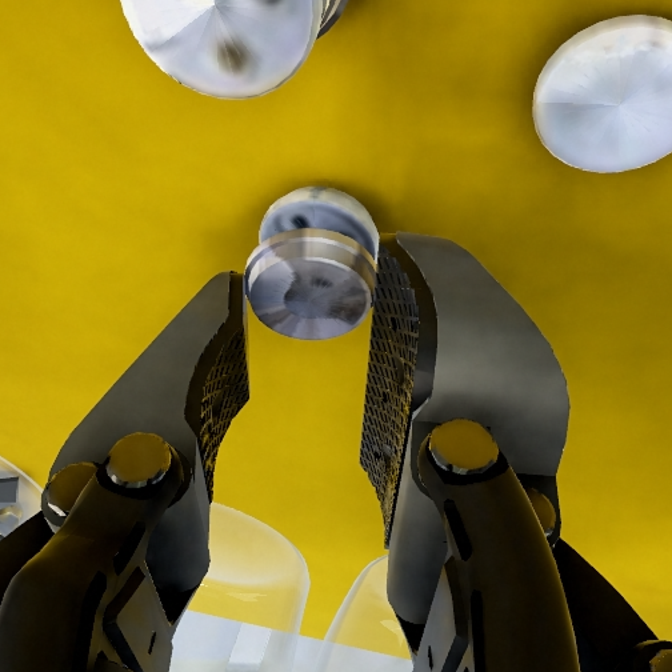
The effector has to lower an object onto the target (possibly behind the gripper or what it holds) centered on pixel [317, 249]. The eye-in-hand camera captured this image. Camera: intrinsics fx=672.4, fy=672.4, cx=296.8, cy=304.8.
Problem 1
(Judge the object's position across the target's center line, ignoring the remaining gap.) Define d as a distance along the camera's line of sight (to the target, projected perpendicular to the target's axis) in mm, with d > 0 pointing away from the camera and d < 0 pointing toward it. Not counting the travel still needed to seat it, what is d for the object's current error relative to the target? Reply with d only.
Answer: -4
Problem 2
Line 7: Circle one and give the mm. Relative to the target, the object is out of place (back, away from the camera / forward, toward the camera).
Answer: Forward, toward the camera, 4 mm
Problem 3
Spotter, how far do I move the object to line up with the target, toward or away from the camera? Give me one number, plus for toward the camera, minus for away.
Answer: -4 mm
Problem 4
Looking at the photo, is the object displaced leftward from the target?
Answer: No
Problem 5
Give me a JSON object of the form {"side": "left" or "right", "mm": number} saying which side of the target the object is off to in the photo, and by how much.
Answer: {"side": "right", "mm": 1}
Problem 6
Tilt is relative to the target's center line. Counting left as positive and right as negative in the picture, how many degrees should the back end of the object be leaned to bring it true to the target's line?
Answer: 11°
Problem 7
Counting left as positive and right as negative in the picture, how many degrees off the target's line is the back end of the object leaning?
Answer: -11°
